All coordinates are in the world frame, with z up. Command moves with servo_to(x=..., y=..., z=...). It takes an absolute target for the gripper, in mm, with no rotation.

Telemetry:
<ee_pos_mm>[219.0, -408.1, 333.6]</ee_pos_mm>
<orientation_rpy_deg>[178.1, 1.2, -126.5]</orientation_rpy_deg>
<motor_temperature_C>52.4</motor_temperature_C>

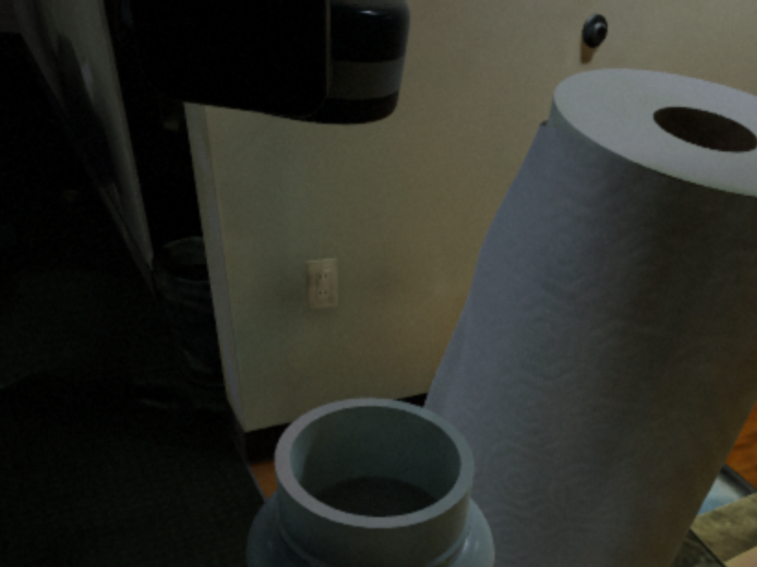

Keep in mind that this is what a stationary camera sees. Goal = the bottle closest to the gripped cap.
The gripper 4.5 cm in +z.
servo_to(x=219.0, y=-408.1, z=378.6)
